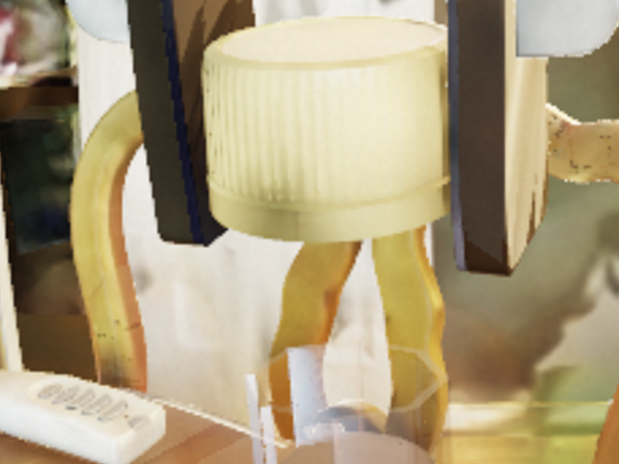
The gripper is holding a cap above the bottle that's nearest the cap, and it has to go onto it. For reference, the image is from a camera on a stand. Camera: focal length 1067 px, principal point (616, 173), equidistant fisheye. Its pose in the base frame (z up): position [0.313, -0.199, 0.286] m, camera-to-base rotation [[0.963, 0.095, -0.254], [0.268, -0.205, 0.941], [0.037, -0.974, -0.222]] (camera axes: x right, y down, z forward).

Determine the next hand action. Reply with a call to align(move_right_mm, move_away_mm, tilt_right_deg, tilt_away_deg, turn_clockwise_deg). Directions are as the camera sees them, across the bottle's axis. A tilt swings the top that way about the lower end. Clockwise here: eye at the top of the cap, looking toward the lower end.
align(0.1, 0.0, 2, 5, 0)

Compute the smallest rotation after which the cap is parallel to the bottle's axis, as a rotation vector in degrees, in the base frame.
[-6, -1, 0]

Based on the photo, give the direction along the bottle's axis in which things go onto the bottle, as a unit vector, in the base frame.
[0.00, 0.00, -1.00]
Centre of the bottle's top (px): (346, 376)
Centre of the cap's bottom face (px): (338, 193)
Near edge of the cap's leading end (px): (340, 242)
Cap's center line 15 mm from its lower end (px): (331, 79)
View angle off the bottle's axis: 66 degrees
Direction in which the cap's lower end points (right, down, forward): [-0.02, 0.95, 0.32]
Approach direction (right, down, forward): [-0.04, 0.97, 0.22]
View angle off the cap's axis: 71 degrees

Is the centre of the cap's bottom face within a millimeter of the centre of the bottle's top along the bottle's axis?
No
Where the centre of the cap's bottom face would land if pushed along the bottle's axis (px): (345, 376)
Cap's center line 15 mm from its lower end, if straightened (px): (336, 77)
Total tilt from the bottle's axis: 6 degrees
